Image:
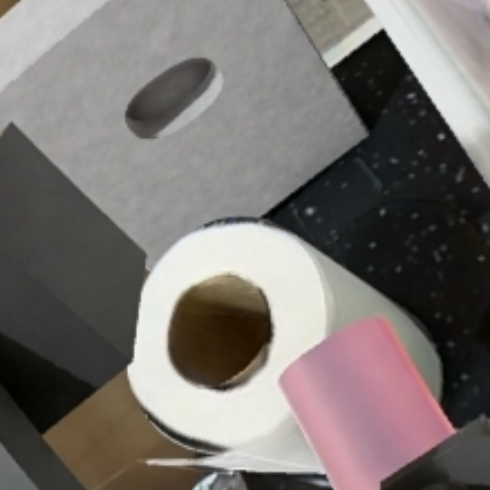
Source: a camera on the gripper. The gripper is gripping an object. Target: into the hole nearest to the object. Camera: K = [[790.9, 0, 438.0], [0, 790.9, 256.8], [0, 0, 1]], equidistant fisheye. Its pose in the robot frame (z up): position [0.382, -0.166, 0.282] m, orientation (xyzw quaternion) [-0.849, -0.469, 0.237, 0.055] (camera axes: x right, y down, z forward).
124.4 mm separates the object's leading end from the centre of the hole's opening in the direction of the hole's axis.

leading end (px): (334, 355)
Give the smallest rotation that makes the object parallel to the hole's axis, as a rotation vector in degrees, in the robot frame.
[0, 0, 4]
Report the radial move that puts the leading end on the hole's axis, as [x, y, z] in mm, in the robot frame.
[0.2, -1.6, -4.6]
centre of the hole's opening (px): (174, 99)
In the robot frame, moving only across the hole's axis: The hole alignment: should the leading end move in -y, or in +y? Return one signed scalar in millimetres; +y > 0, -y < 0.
-2
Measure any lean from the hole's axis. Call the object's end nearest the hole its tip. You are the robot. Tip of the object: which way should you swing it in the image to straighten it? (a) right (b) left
b
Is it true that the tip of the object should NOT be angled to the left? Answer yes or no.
no
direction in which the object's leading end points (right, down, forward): [-0.50, -0.73, 0.47]
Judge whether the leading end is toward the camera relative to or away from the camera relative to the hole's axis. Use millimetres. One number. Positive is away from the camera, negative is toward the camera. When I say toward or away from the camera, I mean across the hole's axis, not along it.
-5
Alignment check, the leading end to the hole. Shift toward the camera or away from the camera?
away
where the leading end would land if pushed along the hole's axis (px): (169, 90)
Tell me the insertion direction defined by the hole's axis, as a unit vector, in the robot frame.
[-0.99, -0.13, 0.00]
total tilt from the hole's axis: 4°
